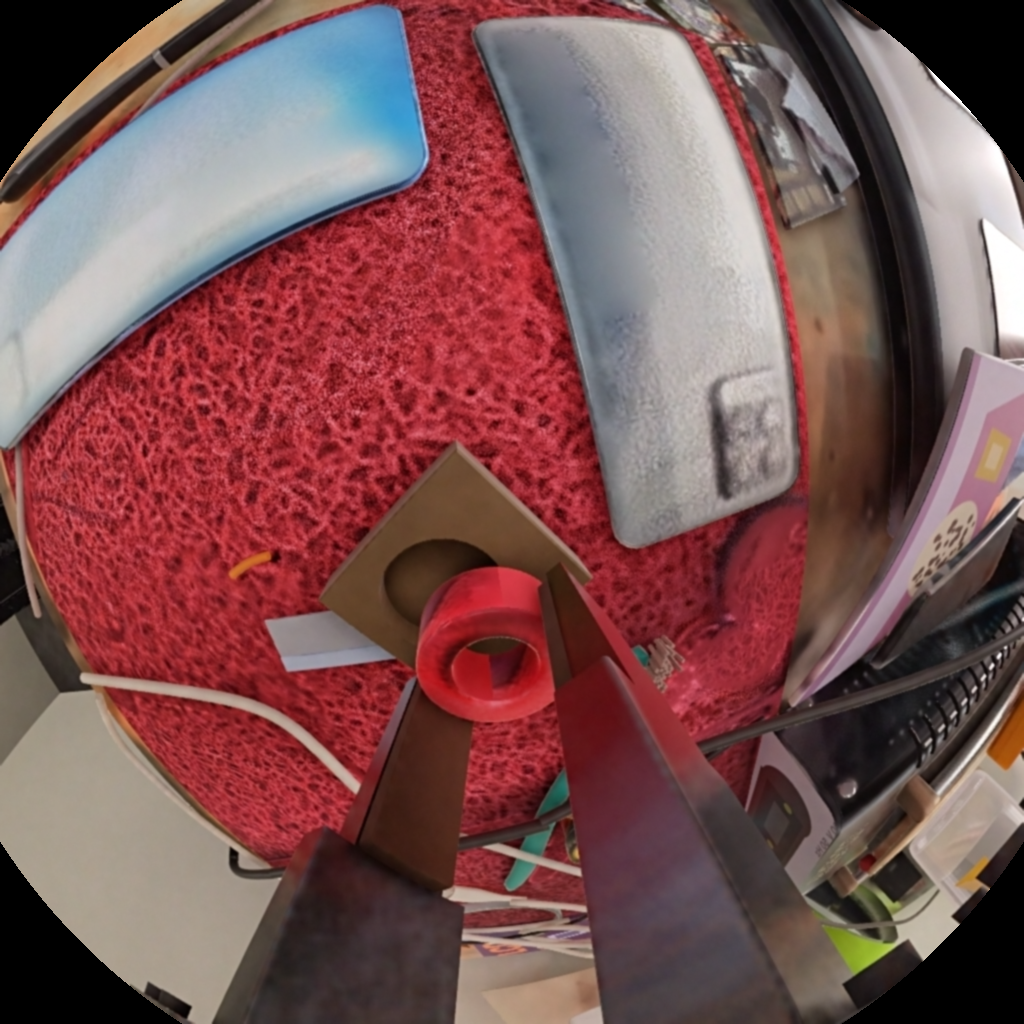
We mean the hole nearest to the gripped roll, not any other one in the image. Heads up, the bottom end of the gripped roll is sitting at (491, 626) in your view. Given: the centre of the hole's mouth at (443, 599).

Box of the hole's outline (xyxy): [378, 538, 507, 651]
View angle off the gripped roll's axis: 37 deg
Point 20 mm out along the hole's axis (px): (444, 646)
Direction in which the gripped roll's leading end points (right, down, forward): [-0.11, -0.37, 0.92]
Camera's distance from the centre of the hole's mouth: 10.3 cm
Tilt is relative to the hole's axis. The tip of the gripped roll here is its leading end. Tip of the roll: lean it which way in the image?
Left
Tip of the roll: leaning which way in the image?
Right
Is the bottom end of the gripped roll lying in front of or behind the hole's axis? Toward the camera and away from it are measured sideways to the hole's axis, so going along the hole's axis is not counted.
Behind
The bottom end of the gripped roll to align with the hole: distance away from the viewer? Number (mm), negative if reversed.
-1.4
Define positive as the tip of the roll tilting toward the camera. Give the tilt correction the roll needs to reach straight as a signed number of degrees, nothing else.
-4
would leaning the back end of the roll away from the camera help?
no
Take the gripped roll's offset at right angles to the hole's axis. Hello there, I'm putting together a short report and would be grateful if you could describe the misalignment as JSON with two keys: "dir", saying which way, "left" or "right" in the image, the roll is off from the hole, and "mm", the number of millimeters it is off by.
{"dir": "right", "mm": 10.4}
